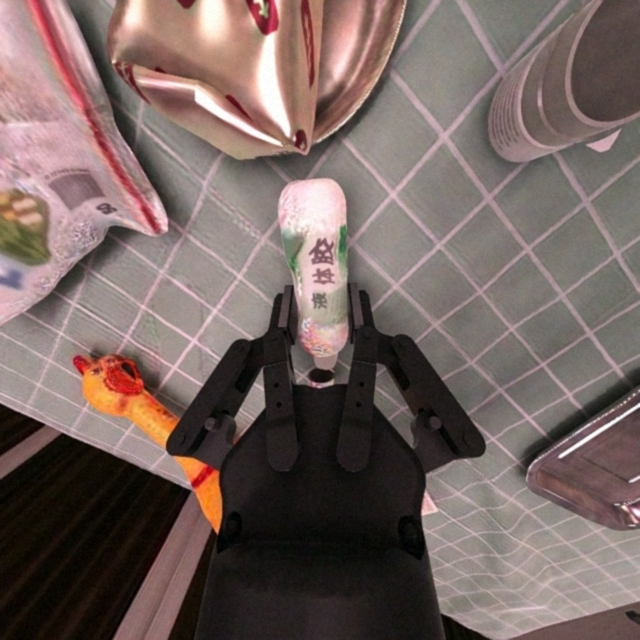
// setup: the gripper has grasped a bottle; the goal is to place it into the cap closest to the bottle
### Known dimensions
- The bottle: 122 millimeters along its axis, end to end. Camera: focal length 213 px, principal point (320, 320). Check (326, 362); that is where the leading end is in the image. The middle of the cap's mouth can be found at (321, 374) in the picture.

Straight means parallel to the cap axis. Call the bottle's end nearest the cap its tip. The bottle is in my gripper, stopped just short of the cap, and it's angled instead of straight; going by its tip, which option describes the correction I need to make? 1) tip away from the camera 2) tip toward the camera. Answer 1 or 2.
2
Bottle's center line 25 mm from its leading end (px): (323, 334)
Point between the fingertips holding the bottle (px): (321, 298)
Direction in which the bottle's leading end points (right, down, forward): [0.09, 0.89, 0.45]
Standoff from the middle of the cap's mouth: 14.0 mm
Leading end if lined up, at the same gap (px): (320, 360)
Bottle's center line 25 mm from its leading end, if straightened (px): (326, 333)
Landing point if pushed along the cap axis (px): (326, 376)
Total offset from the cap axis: 5.0 mm
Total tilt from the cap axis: 5°
